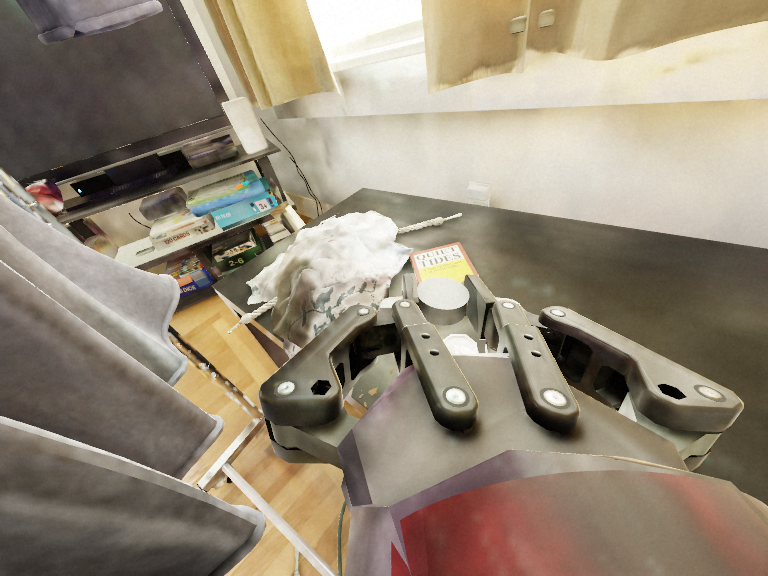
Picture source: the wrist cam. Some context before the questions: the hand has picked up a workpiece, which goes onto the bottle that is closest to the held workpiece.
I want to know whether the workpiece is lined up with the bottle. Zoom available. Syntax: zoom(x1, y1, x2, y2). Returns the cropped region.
zoom(380, 280, 500, 400)
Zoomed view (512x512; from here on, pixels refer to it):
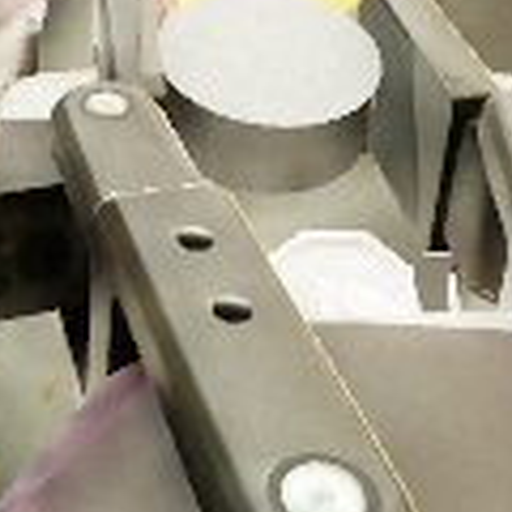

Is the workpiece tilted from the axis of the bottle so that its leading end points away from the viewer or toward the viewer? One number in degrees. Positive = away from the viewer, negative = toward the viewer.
-6.0

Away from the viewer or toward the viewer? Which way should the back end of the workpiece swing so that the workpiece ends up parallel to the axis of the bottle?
Toward

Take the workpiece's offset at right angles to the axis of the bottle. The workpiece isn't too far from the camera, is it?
Yes, it is.

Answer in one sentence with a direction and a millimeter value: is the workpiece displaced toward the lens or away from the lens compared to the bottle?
It is displaced 6.0 mm away from the lens.

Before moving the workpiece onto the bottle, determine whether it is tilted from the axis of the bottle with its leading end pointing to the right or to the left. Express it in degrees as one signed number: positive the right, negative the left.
-10.0

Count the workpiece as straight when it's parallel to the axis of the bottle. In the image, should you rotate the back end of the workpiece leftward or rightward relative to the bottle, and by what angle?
Leftward, 10.0°
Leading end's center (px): [256, 119]
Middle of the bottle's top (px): [335, 291]
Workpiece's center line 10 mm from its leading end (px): [265, 63]
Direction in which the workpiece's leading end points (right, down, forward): [0.01, 0.79, 0.61]
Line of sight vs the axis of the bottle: 34.9°
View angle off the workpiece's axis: 49.4°
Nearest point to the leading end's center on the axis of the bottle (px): [331, 149]
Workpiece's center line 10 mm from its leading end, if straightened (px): [251, 68]
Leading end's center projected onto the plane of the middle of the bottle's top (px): [268, 259]
